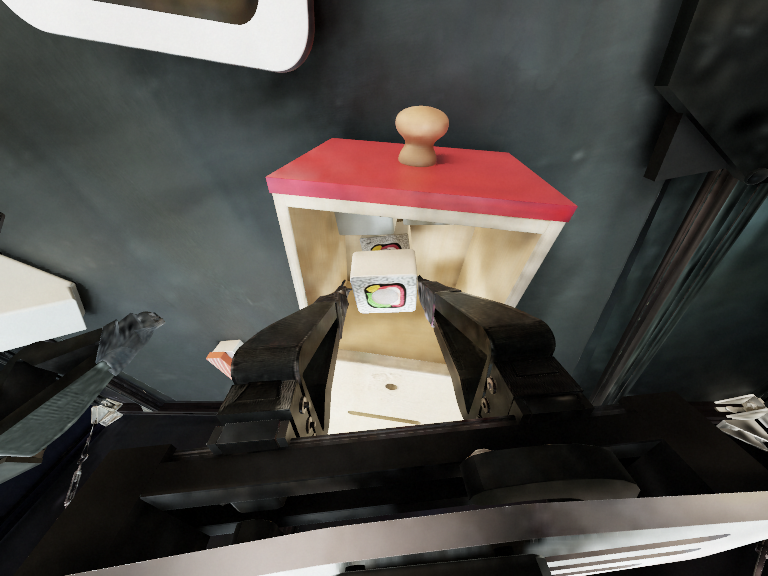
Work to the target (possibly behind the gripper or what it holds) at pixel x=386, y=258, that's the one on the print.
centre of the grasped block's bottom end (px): (385,269)
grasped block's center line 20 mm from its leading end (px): (385,294)
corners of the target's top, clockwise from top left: (357,239), (407,233), (413,275), (369,278)
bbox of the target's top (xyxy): [357, 233, 413, 278]
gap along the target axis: 27 mm
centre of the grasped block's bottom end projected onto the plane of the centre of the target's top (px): (389,247)
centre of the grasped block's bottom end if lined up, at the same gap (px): (382,280)
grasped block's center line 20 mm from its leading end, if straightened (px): (381,289)
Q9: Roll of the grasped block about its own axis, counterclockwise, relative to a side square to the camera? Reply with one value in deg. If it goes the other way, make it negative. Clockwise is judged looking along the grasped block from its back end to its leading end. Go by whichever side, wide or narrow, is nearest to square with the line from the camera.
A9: 4
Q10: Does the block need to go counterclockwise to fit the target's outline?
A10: Yes
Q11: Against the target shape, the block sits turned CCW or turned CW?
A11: CW
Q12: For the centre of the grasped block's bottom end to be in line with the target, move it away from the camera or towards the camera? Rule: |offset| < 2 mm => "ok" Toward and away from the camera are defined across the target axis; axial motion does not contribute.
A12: away
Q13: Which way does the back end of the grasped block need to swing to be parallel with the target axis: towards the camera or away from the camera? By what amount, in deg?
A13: towards, 12°
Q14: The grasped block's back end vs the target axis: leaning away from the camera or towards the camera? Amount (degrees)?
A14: away, 12°
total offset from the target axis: 10 mm
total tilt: 15°
